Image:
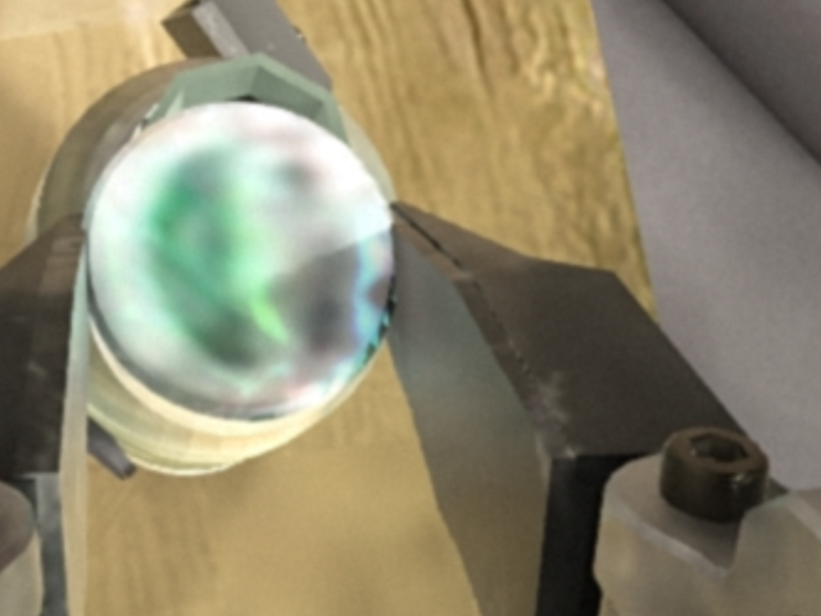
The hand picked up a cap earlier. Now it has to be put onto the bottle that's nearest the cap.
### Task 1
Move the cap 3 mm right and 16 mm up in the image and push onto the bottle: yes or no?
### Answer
No. Swing the cap's tail end 3° down in the image, pivoting on its leading end. Then make that move, and guide it straight on.

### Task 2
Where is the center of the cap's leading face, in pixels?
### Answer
[230, 288]

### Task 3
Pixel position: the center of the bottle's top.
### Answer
[246, 159]

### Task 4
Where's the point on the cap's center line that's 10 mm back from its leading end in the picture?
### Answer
[237, 266]

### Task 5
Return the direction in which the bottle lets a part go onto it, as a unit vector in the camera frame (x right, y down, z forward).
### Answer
[-0.03, 0.15, 0.99]

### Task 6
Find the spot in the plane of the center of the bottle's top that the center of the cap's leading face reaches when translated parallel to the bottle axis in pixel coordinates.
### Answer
[223, 300]

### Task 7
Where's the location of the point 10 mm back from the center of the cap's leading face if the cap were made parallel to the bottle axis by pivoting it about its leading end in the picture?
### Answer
[240, 272]

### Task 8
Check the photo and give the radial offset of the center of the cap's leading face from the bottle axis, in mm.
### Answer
16
